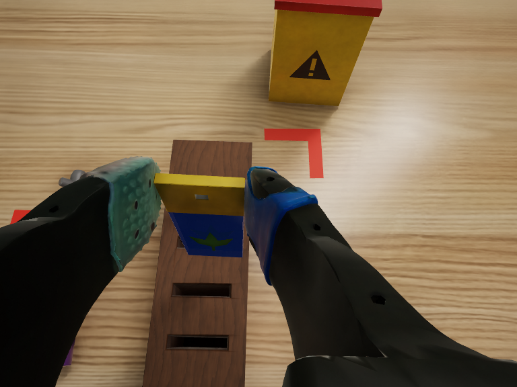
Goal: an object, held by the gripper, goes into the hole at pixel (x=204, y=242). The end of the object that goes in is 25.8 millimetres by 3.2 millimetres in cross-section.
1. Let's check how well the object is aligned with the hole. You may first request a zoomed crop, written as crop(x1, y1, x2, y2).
crop(140, 180, 290, 330)
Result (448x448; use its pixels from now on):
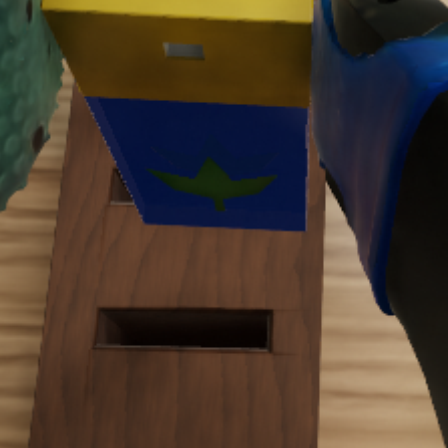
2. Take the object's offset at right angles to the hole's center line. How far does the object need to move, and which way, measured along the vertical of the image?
8.7 mm toward the top
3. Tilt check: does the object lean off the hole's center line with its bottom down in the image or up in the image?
Down
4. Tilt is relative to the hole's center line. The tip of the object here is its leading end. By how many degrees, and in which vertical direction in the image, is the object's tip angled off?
3° down
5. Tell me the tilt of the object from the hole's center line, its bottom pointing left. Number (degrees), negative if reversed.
1
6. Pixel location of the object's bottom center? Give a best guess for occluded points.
(225, 218)
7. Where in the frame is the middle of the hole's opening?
(193, 187)
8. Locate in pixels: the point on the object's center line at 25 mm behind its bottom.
(214, 168)
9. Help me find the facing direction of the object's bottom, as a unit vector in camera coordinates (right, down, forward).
[-0.04, 0.42, 0.90]
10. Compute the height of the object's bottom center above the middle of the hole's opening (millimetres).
14.6
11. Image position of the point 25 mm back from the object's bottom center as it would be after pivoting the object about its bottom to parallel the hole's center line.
(212, 177)
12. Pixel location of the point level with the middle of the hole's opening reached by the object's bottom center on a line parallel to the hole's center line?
(232, 238)
